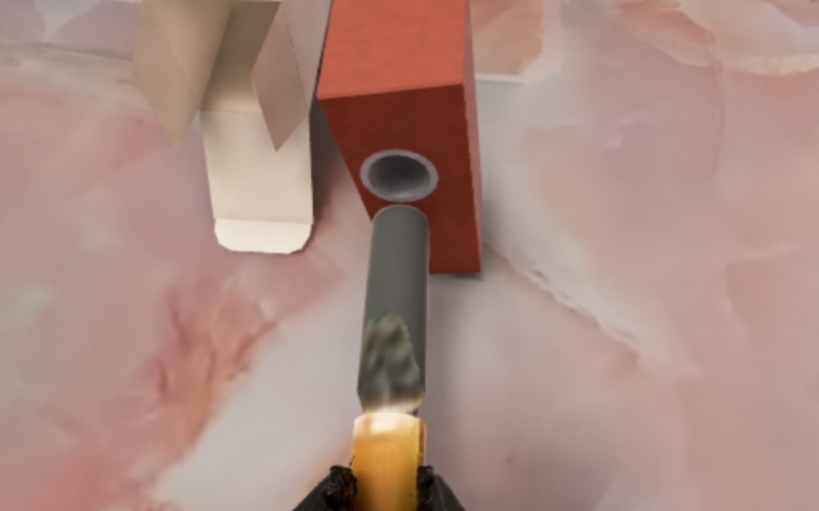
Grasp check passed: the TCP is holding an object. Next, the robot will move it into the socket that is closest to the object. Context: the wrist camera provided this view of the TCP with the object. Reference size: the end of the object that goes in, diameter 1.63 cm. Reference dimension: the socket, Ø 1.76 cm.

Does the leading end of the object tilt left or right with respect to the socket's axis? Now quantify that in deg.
left, 1 deg

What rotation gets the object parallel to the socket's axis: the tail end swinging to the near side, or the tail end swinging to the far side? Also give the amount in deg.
far side, 7 deg

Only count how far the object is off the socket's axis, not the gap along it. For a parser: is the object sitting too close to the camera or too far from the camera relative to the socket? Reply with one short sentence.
It is too far from the camera.

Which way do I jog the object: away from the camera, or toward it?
toward
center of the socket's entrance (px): (398, 177)
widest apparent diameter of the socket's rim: 63 px
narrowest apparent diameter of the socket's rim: 42 px
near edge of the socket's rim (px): (400, 155)
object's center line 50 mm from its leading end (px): (391, 387)
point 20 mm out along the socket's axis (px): (393, 238)
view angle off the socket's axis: 51 deg
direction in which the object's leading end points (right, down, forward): [0.04, -0.89, 0.46]
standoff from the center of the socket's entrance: 0.011 m
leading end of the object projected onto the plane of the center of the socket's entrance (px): (403, 191)
